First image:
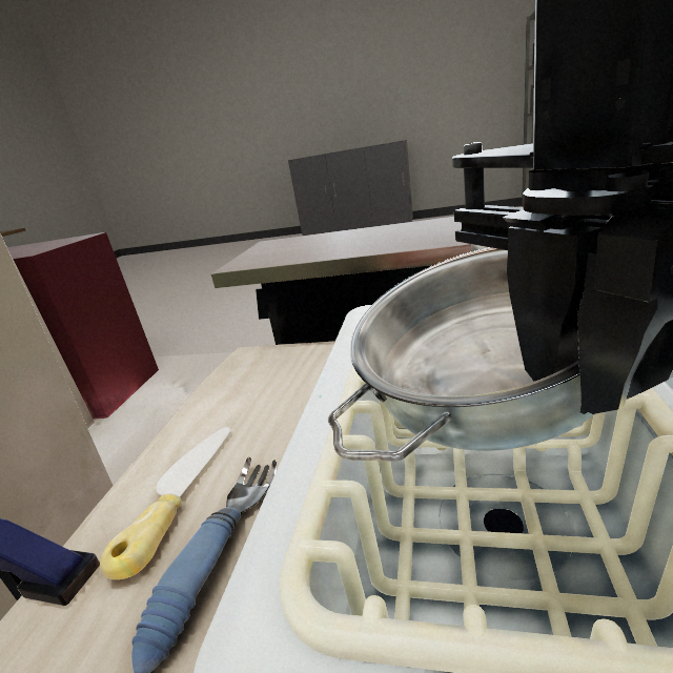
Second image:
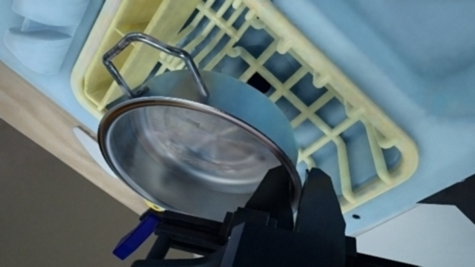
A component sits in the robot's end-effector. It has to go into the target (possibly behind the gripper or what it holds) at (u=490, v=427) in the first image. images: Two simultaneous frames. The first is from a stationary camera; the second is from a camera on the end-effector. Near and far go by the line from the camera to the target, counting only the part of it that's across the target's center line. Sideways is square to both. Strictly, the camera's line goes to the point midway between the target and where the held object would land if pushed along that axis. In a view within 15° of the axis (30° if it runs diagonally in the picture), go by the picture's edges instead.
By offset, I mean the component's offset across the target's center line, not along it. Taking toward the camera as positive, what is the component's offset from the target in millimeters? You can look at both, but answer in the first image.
-15.3 mm
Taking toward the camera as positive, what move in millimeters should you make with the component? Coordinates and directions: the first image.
15.3 mm
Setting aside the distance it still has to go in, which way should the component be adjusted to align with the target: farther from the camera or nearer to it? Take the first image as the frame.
Nearer
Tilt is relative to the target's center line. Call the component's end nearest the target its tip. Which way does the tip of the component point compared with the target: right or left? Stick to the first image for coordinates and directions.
Right
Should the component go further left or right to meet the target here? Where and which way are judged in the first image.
left
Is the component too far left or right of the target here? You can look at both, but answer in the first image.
right
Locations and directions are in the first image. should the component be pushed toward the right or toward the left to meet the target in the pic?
toward the left
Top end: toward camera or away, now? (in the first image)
toward
